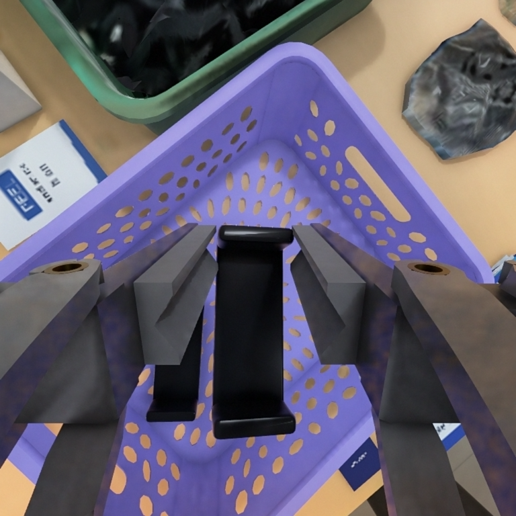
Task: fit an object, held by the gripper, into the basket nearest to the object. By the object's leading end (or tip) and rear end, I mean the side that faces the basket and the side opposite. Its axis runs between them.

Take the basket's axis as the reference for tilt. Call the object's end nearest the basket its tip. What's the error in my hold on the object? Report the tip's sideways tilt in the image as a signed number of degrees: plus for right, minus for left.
-2°

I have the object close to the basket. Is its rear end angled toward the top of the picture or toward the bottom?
Top

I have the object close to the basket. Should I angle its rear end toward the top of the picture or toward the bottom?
Bottom

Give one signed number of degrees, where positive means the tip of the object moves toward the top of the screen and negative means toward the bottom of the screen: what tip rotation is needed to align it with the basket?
8
